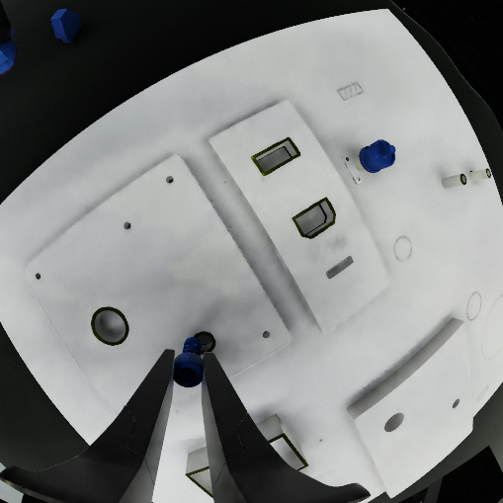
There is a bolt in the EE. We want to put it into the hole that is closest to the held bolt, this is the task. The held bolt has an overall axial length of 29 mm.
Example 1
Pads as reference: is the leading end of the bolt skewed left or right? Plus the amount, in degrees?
right, 4°
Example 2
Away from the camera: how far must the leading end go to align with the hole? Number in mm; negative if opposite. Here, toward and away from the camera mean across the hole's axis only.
0.5
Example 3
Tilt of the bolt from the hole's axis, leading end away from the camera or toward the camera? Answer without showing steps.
toward
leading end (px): (192,344)
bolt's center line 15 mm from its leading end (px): (190,358)
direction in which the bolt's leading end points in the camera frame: [0.00, -0.13, 0.99]
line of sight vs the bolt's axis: 26°
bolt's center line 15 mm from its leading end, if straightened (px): (190,357)
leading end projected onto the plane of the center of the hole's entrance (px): (193,340)
